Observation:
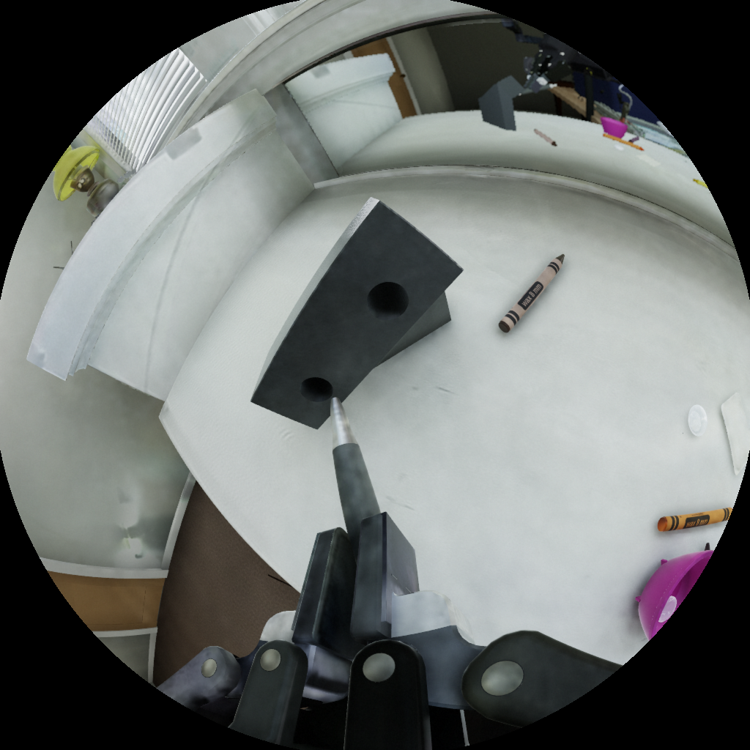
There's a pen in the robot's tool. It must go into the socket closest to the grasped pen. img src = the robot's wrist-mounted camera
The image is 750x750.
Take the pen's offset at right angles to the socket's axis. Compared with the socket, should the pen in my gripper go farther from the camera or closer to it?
It should go farther from the camera.
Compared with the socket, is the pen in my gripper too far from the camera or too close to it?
It's too close to the camera.
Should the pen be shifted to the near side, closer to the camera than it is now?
No
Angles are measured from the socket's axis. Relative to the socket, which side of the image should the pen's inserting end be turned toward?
Right
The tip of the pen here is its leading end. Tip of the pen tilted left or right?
Left
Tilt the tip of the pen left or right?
Right
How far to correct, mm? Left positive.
8.3 mm
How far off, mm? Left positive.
-8.3 mm
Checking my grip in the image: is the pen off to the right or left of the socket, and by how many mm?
Right, 8.3 mm
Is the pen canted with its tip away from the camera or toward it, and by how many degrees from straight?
Tip toward the camera, 5.4°
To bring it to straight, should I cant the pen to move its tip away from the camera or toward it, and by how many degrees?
Tip away from the camera, 5.4°
